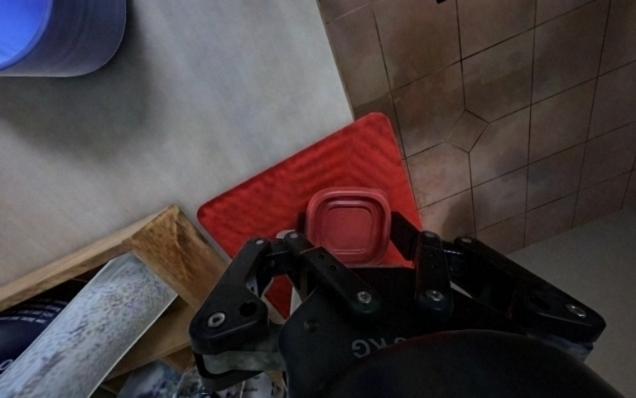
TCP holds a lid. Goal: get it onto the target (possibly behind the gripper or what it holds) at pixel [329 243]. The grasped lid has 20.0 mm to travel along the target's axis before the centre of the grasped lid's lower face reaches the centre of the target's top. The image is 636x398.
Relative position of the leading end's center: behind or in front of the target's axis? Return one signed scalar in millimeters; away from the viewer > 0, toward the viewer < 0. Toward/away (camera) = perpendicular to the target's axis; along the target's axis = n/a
-25.9
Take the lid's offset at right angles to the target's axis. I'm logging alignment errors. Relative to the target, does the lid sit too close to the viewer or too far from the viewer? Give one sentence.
It sits too close to the viewer.
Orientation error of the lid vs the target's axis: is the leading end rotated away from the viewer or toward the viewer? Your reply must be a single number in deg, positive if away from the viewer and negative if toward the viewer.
+15
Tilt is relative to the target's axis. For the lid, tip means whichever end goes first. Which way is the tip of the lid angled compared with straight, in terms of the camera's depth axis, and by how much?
Away from the camera, 15°
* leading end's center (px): (348, 226)
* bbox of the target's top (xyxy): [186, 105, 435, 330]
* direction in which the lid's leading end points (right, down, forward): [-0.05, -0.15, 0.99]
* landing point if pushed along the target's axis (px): (343, 214)
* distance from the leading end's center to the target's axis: 33.7 mm
